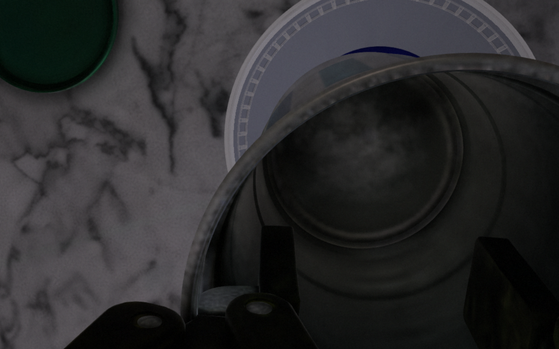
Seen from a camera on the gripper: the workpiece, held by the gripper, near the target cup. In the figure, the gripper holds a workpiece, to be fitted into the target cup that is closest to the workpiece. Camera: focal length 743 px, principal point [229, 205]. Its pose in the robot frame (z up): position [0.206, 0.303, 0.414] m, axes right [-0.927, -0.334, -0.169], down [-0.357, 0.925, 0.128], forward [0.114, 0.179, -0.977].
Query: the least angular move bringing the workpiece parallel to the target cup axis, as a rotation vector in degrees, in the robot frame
[9, 11, 0]
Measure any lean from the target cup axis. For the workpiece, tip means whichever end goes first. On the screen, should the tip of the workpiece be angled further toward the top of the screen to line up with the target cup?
No
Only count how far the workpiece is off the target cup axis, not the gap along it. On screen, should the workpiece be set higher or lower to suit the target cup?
higher
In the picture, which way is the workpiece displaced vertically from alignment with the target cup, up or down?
Down
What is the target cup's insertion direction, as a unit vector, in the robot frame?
[0.00, 0.00, -1.00]
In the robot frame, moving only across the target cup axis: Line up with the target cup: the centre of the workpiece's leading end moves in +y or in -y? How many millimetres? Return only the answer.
-y, 6.2 mm
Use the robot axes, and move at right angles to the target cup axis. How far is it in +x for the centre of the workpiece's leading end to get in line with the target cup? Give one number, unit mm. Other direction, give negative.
-5.2
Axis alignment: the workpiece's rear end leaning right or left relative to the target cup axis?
right
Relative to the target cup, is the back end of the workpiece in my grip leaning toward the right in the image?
Yes
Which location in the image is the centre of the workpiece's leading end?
[363, 153]
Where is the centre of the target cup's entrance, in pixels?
[383, 139]
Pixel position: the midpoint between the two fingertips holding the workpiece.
[376, 268]
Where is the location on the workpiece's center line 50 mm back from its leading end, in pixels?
[387, 202]
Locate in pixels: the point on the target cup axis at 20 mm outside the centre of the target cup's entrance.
[385, 141]
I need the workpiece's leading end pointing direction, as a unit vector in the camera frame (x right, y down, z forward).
[0.04, -0.33, 0.94]
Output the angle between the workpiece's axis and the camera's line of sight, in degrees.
17.0°
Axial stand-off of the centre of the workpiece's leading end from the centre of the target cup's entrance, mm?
Can't tell exactly from nearly end-on: roughly 16 to 44 mm. A look from the side would help.
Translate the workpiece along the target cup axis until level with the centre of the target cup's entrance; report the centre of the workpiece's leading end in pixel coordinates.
[363, 150]
